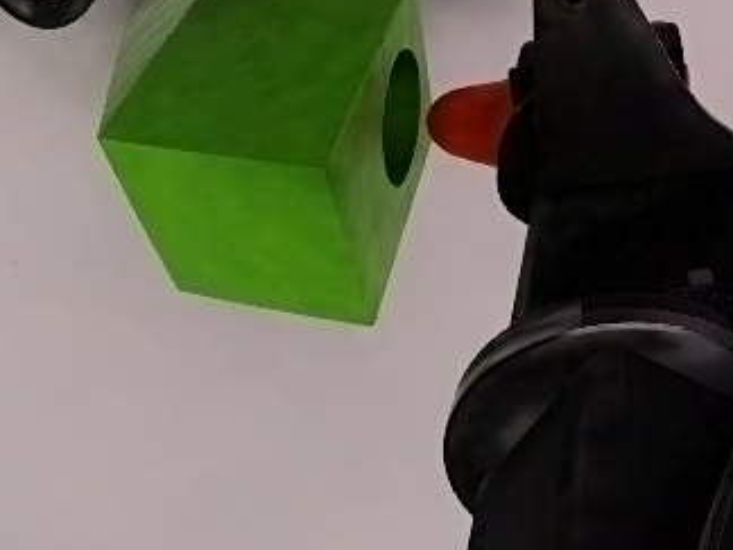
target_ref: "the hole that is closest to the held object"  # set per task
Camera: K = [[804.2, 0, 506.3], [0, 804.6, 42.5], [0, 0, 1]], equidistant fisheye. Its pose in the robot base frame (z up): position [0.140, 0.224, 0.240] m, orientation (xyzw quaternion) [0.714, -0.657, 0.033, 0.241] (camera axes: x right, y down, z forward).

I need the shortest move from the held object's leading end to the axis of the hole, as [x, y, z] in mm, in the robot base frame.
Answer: [1.8, 2.7, 4.2]
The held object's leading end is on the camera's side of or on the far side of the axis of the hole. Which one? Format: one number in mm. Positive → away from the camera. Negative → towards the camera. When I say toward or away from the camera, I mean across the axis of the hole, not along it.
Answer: 5.3
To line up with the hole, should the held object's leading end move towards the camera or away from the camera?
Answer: towards
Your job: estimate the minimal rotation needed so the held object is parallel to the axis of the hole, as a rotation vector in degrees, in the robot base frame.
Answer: [-2, 0, 0]
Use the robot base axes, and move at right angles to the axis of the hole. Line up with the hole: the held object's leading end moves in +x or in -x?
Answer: +x
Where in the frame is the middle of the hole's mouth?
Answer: (402, 118)
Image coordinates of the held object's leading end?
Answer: (426, 119)
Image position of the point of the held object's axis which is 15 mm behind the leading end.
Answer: (490, 124)
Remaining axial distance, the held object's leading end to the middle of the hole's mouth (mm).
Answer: 4.4 mm
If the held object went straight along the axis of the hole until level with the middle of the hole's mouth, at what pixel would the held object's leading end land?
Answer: (408, 118)
